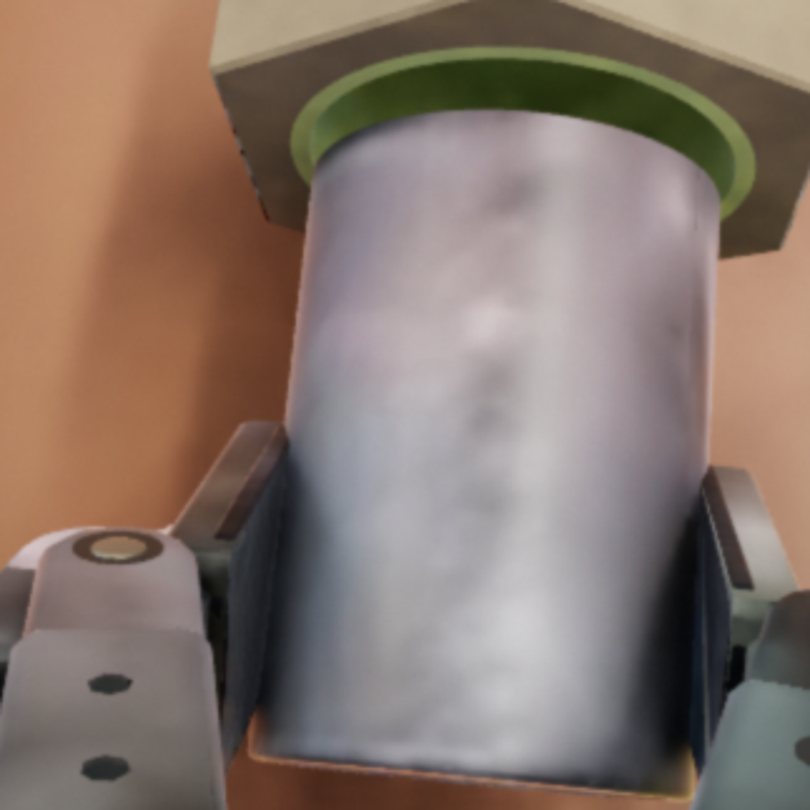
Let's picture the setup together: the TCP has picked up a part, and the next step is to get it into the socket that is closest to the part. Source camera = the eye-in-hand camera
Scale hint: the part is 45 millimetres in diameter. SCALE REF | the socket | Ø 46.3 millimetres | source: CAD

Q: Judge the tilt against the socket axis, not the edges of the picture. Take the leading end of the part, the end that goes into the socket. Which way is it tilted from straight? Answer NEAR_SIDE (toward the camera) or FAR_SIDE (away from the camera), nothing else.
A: NEAR_SIDE
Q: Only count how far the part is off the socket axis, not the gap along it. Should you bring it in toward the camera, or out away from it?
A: In toward the camera
